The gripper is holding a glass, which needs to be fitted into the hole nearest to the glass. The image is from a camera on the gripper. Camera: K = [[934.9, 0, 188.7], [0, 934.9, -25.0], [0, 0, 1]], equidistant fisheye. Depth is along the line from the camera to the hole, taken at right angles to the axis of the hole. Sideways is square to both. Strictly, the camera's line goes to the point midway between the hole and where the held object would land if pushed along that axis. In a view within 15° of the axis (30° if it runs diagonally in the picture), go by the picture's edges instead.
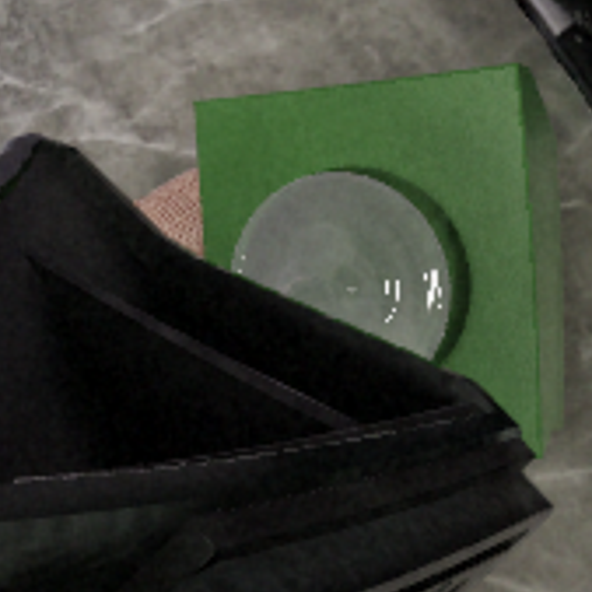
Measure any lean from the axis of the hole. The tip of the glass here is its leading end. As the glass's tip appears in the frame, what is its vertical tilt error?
Tip tilted down

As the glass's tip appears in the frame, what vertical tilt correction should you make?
Tip tilted up

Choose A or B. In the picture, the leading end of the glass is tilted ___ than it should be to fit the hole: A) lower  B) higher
A

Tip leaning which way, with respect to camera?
Toward the camera.

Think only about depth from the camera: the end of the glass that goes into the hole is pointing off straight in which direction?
Toward the camera

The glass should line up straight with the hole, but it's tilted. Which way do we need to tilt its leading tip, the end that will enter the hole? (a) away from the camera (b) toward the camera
a
